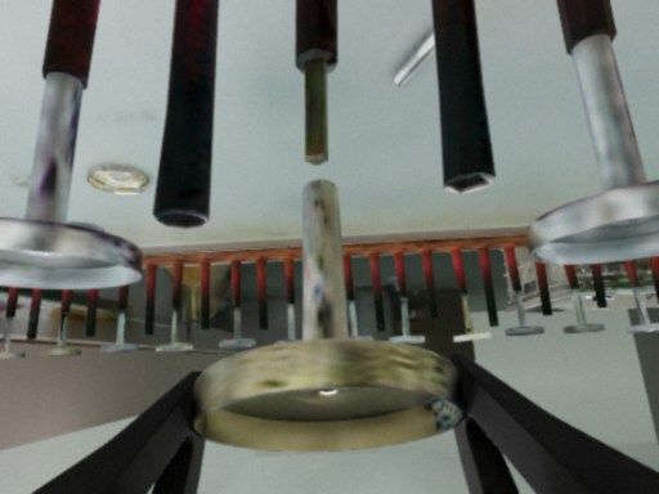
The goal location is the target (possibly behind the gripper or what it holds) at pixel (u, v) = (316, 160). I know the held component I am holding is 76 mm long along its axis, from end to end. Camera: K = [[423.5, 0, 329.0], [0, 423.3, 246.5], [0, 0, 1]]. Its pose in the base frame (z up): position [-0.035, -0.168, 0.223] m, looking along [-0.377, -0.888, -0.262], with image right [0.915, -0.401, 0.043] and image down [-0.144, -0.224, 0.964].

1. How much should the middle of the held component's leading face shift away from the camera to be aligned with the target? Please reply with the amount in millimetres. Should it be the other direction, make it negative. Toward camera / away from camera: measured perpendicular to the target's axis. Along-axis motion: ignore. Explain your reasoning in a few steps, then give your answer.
Leading end at [320, 191], target at [316, 160]
Gap along the axis ≈ 11.9 mm
Pushed straight on, it lands at [319, 160]
Its miss has a component of 0.4 px toward the camera
Scale that way ≈ 1.31 px/mm
Offset = 0.4 / 1.31 = 0.3 mm
Answer: 0.3

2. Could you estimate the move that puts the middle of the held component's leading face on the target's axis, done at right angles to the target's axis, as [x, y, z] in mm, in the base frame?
[-0.9, 0.1, 0.0]

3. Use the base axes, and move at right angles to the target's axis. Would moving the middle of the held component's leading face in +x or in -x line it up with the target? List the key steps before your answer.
Move right ≈ -0.8 mm, along [0.91, -0.41, 0.00]
Move away from the camera ≈ 0.3 mm, along [-0.41, -0.91, 0.00]
x: -0.8 × 0.91 + 0.3 × -0.41 = -0.9 mm
Answer: -x

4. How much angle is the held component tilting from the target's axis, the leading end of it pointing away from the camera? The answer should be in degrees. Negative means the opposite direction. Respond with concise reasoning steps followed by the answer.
If it were straight, the held component would be seen about 67° from end-on
It's seen about 48° from end-on
Its back end leans 67 - 48 = 19° toward the camera, so its leading end points away from the camera
Answer: 19

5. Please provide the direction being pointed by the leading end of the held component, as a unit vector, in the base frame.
[-0.13, -0.31, -0.94]

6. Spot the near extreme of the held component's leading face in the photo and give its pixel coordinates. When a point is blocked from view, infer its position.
[319, 179]

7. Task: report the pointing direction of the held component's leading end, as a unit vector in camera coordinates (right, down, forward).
[-0.04, -0.82, 0.57]

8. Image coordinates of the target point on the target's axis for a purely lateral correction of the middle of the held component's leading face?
[317, 192]
